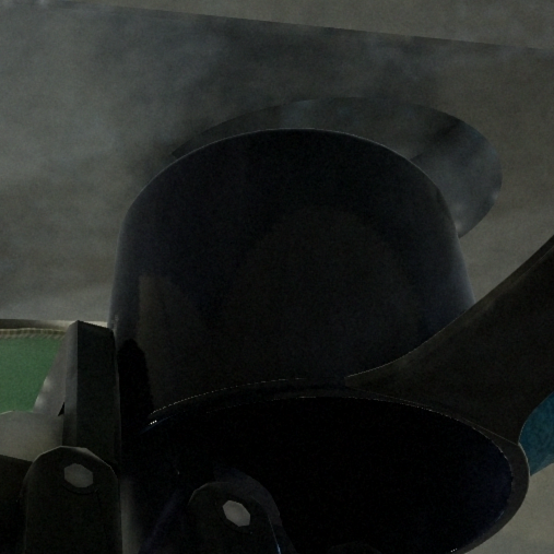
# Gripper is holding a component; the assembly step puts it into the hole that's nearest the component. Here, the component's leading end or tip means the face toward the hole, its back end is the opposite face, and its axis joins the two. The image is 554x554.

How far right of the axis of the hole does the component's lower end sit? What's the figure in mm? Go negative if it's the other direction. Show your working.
Leading end at (284, 245), hole at (320, 206)
Gap along the axis ≈ 11.0 mm
Pushed straight in, it lands at (281, 201)
Its miss has a component of 39.0 px left
Scale that way ≈ 4.6 px/mm
Offset = 39.0 / 4.6 = 8.5 mm
=> -8.5
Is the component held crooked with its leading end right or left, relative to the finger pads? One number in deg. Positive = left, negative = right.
3
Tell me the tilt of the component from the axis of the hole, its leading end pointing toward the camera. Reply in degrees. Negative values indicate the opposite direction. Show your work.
If it were straight, the component would be seen about 62° from end-on
It's seen about 48° from end-on
Its back end leans 62 - 48 = 14° toward the camera, so its leading end points away from the camera
=> -14
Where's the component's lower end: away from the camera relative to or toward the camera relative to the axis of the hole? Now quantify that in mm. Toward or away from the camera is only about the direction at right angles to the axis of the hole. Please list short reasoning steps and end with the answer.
Leading end at (284, 245), hole at (320, 206)
Gap along the axis ≈ 11.0 mm
Pushed straight in, it lands at (281, 201)
Its miss has a component of 9.2 px toward the camera
Scale that way ≈ 2.32 px/mm
Offset = 9.2 / 2.32 = 4.0 mm
=> toward, 4.0 mm
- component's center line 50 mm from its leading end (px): (299, 453)
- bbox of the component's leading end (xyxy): [123, 122, 446, 340]
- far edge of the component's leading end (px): (295, 339)
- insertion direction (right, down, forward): [-0.06, -0.92, 0.40]
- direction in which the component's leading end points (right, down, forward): [-0.03, -0.80, 0.60]
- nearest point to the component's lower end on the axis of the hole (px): (325, 250)
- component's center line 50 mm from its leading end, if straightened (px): (303, 477)
